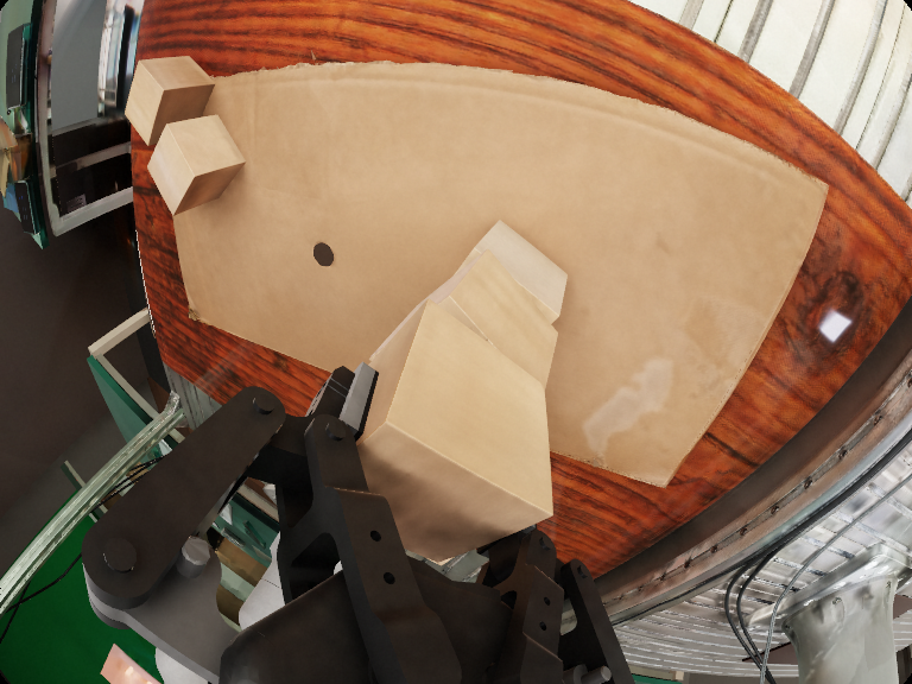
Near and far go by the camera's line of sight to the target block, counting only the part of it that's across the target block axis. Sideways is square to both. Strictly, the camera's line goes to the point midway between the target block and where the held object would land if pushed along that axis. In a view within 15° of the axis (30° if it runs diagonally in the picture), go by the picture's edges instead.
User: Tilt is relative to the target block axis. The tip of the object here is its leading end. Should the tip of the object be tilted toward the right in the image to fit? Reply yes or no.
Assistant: yes
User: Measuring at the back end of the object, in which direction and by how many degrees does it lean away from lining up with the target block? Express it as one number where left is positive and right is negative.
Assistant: -12°
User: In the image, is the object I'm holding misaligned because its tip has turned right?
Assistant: No
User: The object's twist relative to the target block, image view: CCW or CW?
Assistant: CCW
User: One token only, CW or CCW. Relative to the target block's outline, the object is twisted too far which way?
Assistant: CCW
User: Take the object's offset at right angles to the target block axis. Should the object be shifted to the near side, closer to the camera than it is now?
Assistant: No
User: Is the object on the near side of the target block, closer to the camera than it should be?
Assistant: Yes
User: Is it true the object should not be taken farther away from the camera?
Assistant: No
